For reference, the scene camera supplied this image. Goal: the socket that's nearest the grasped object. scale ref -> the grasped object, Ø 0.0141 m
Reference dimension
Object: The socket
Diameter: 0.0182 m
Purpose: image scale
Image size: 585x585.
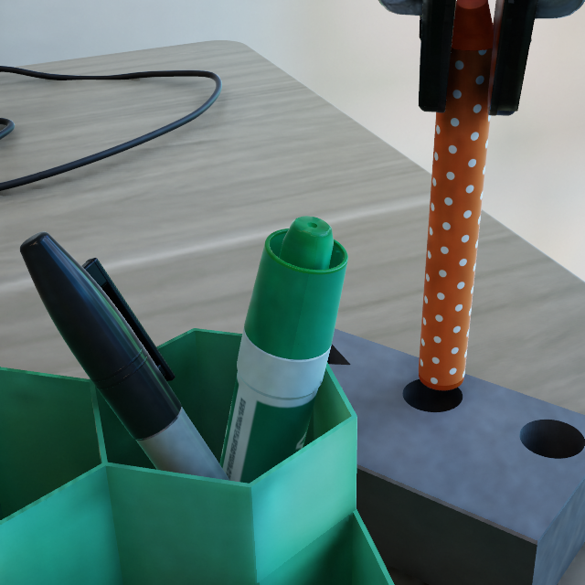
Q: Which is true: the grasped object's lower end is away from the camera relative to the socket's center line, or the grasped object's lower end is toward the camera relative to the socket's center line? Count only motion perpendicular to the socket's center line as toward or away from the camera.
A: away
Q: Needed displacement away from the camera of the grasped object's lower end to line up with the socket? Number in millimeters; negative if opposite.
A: -4.9
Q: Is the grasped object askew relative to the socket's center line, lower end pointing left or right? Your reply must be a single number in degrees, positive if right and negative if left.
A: -1.1
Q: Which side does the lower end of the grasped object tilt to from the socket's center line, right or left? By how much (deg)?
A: 1.1° left
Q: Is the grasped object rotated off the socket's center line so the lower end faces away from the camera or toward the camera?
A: away
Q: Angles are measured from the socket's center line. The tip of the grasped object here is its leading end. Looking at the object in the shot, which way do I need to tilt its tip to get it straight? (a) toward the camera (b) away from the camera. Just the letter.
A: a
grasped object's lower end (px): (441, 377)
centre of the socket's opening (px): (432, 394)
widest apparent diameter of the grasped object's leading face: 45 px
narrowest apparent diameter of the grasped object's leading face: 27 px
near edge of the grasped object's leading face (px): (440, 391)
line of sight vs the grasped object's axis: 52.6°
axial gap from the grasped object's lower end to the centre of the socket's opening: 3.2 mm
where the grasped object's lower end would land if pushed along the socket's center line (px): (440, 386)
